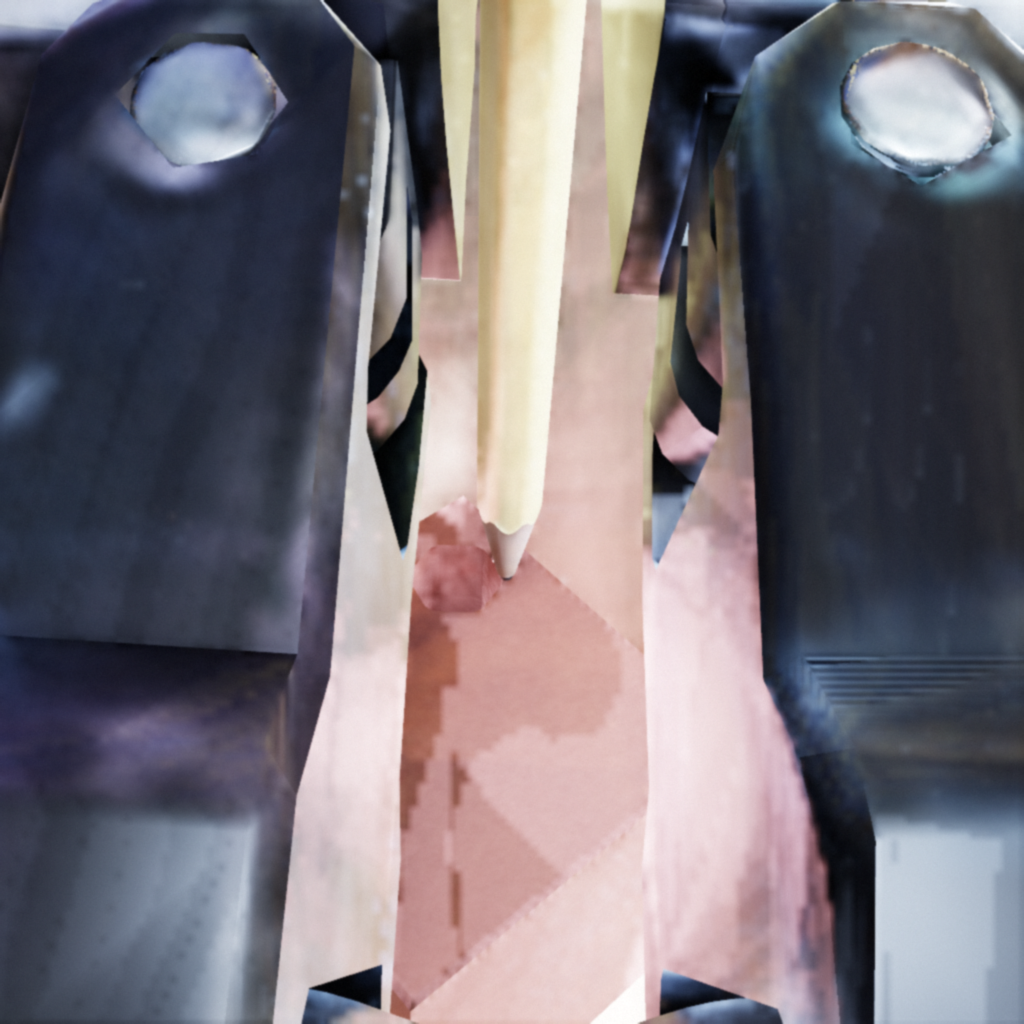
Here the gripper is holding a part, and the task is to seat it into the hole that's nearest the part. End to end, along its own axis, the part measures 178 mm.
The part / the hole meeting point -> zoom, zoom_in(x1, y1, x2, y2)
zoom_in(330, 340, 690, 700)
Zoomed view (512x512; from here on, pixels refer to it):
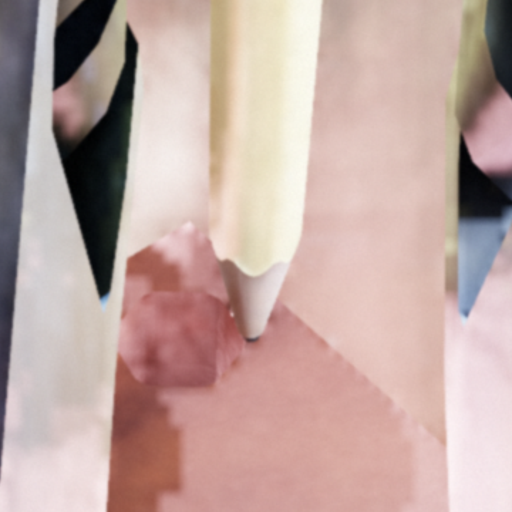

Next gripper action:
Swing the part's back end 9° further from the camera, pivoting on its leading end. Move the part 6.4 mm to the left. Then guide it straight in.

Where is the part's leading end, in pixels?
(250, 335)

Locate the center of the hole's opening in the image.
(178, 338)

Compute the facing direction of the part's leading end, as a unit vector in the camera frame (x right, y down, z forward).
[-0.03, 0.56, 0.83]

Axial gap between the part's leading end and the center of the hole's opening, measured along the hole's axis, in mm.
1.0 mm

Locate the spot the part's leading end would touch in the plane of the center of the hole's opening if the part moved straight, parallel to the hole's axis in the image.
(249, 343)

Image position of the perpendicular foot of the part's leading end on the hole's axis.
(179, 330)
